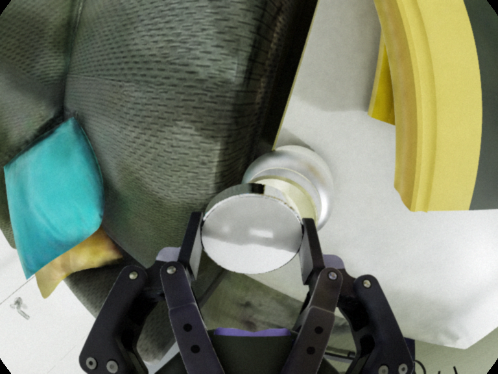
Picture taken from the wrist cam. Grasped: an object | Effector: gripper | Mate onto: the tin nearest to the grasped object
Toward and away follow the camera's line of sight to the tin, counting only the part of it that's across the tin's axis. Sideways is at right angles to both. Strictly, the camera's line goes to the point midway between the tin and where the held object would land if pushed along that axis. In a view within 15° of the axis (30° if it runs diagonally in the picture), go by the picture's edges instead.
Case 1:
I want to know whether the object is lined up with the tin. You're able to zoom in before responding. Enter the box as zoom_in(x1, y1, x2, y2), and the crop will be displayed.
zoom_in(150, 130, 330, 310)
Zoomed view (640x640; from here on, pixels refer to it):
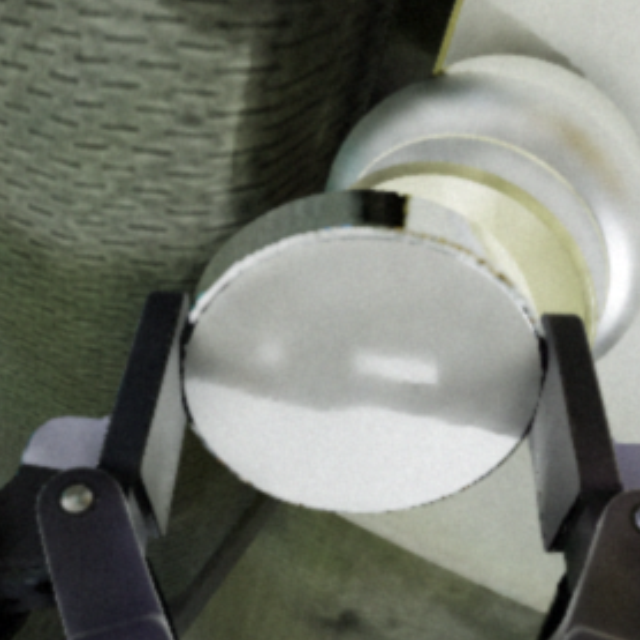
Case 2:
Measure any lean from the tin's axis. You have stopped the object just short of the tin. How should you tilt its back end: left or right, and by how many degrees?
Left, 22°
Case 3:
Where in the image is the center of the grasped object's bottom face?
(362, 347)
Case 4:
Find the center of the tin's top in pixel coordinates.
(445, 306)
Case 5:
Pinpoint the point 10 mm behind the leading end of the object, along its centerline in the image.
(362, 382)
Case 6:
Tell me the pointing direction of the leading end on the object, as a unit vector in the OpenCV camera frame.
[0.01, -0.44, 0.90]
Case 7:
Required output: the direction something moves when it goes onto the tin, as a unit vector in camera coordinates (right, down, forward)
[0.41, -0.40, 0.82]
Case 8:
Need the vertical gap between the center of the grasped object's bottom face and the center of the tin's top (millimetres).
19 mm
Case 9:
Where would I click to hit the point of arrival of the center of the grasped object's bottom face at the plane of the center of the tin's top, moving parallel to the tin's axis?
(400, 294)
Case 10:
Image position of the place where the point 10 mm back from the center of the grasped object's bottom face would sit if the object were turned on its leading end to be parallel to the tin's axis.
(339, 379)
